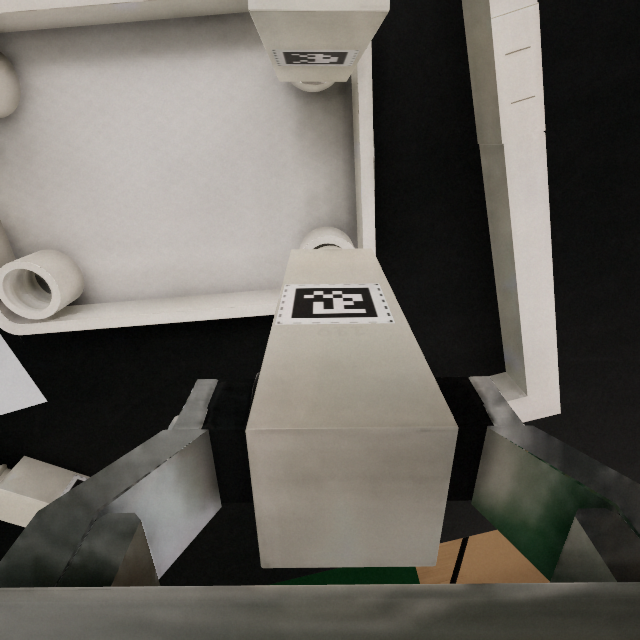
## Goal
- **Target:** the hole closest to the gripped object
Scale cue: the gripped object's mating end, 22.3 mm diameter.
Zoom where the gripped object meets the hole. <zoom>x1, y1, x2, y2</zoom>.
<zoom>230, 160, 420, 350</zoom>
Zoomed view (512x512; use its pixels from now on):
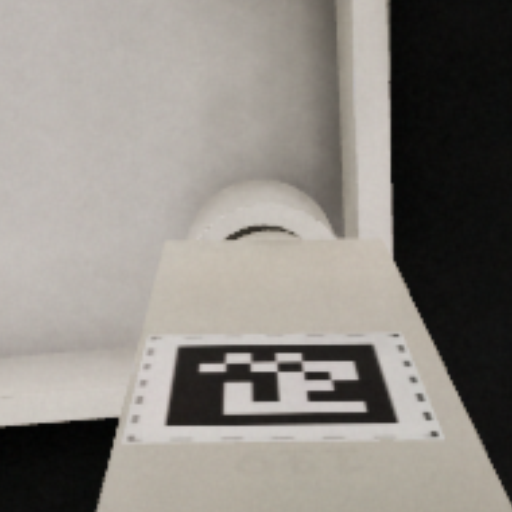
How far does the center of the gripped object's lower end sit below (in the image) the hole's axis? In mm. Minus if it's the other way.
-8.9
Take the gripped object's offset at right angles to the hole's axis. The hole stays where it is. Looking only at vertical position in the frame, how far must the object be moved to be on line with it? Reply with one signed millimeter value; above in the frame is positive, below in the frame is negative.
-8.9 mm
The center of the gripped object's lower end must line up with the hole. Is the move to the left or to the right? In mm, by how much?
0.7 mm right
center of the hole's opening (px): (263, 286)
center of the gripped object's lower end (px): (269, 289)
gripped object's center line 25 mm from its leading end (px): (273, 341)
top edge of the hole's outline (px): (264, 224)
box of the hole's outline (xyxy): [201, 225, 325, 345]
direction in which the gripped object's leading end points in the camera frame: [0.00, -0.41, 0.91]
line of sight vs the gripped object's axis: 17 deg
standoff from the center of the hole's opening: 32.7 mm
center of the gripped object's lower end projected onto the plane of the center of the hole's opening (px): (260, 242)
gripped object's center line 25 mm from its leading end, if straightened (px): (278, 338)
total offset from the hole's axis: 8.9 mm
